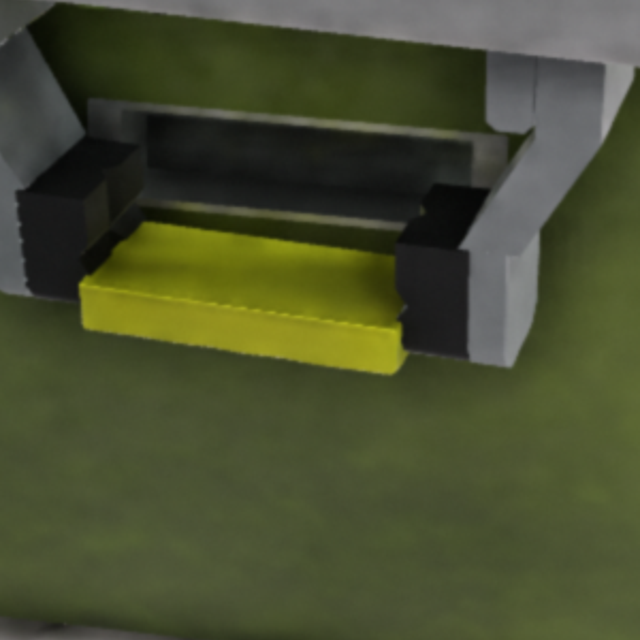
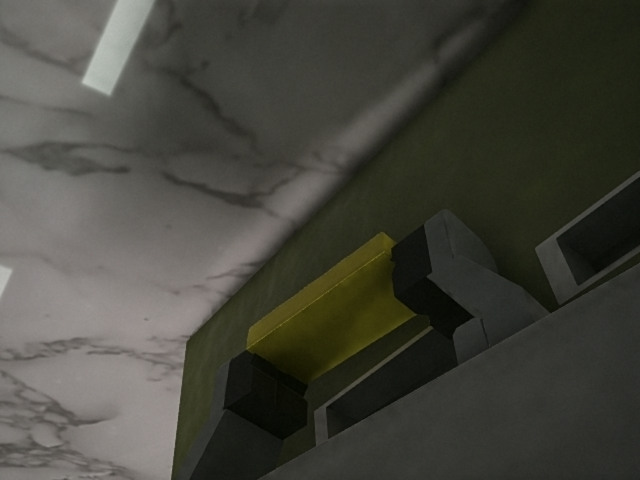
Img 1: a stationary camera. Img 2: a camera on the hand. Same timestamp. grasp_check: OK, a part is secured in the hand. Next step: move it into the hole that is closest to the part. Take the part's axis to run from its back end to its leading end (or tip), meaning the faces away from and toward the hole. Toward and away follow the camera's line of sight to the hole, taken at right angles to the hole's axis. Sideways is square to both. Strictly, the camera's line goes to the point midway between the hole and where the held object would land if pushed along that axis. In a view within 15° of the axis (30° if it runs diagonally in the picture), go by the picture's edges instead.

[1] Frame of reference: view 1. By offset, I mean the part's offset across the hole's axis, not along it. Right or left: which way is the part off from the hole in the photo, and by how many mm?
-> Right, 6 mm
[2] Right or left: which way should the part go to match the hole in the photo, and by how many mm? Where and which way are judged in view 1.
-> Left, 6 mm
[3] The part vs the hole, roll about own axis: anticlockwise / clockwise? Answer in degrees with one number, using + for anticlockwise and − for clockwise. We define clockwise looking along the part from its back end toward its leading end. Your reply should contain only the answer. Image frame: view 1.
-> +1
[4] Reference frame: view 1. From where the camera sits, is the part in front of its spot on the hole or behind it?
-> behind
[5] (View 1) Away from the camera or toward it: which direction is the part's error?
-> Away from the camera.
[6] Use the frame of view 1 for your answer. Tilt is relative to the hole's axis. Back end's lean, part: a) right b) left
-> b
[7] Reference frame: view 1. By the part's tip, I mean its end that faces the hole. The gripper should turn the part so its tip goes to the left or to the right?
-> So the tip goes to the left.
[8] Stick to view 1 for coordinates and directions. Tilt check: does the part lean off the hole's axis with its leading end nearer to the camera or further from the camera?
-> Nearer
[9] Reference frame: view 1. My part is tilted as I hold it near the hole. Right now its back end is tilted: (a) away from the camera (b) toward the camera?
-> a
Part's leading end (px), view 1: (286, 262)
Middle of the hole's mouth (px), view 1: (295, 169)
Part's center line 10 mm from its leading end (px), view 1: (260, 296)
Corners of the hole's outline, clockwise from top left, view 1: (120, 109), (473, 141), (469, 229), (122, 196)
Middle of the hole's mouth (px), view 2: (395, 382)
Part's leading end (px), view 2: (368, 334)
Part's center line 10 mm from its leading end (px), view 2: (339, 313)
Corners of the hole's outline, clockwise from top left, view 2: (325, 407), (468, 302), (482, 350), (329, 454)
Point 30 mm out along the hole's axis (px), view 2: (289, 335)
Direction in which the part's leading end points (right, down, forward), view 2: [0.70, 0.54, 0.46]
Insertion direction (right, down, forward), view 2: [0.78, 0.42, 0.46]
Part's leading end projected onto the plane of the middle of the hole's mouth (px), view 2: (387, 343)
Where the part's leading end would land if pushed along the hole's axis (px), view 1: (296, 245)
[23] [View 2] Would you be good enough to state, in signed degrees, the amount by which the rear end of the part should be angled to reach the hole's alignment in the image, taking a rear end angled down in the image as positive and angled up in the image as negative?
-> +8°
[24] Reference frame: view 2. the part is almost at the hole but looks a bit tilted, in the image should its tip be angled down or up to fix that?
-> its tip should be angled up.
